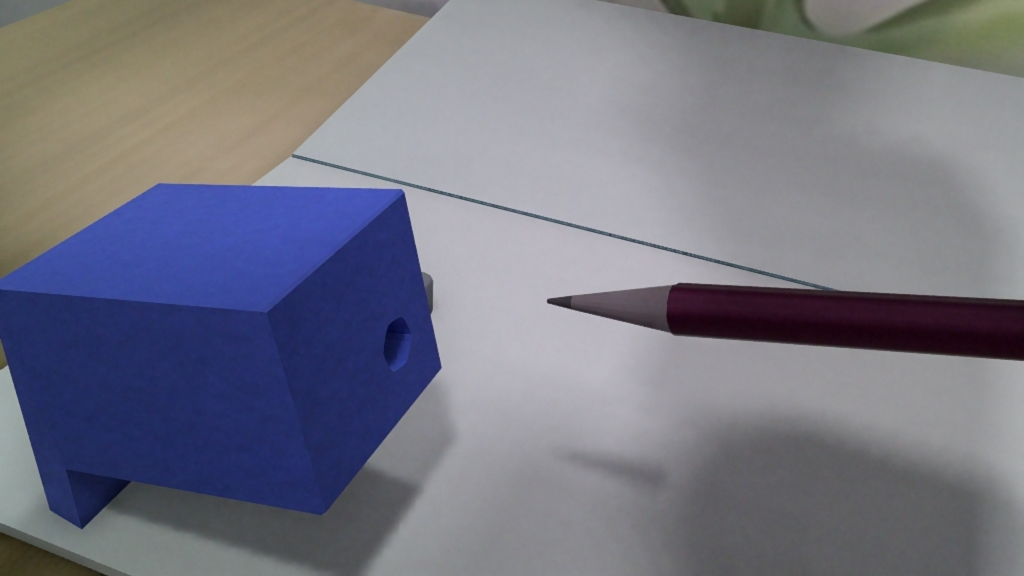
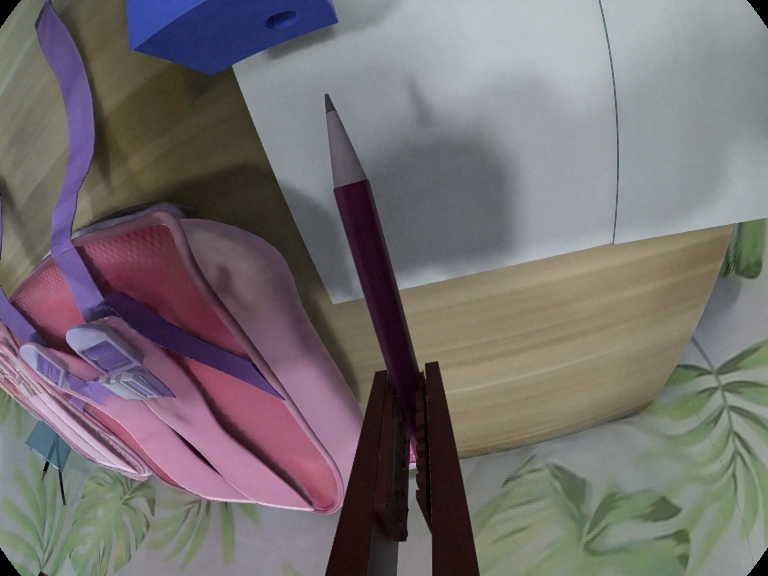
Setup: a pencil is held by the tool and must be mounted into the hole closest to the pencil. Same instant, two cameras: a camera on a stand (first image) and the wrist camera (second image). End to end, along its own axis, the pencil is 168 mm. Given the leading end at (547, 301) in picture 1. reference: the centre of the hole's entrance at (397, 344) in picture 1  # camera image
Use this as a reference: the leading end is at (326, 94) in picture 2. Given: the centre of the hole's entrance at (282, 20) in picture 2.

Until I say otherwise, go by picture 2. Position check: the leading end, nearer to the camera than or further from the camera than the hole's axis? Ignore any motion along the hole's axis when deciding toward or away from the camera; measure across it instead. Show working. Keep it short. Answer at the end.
Picture 2: leading end at (326, 94), hole at (282, 20)
Picture 1: leading end at (547, 301), hole at (397, 344)
Let g be the gap along the axis, d the offset away from picture 2's camera, and s the offset to the right in picture 2
s ≈ 5.2 mm
In picture 2 it looks 18.7 mm out along the axis: 0.87 g + 0.5 d - 0.02 s = 18.7
In picture 1 it looks -9.3 mm across the axis (down is positive): 0.92 d - 0.4 s = -9.3
Solving: g = 26.1 mm, d = -7.8 mm
Answer: Nearer
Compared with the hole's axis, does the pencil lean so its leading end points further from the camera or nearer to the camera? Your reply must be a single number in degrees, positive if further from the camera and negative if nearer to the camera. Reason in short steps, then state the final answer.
If it were straight, the pencil would be seen about 75° from end-on
It's seen about 74° from end-on
Its tail end leans 75 - 74 = 1° nearer to the camera, so its leading end points further from the camera
Answer: 1
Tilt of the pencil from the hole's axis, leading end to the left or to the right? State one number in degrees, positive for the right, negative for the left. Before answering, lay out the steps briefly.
Leading end at (326, 94)
50 mm back along its center line: (384, 302)
If it were straight, that would be at (385, 301)
The difference has a component of 1.3 px to the left
At about 4.14 px/mm, that's 1.3 / 4.14 = 0.3 mm
Its tail end leans asin(0.3 / 50) = 0° that way
Answer: 0
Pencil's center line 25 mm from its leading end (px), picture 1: (698, 310)
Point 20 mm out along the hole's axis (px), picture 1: (503, 354)
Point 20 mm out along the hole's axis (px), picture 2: (300, 85)
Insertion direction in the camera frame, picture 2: [-0.25, -0.90, -0.36]
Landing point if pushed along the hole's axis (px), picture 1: (407, 291)
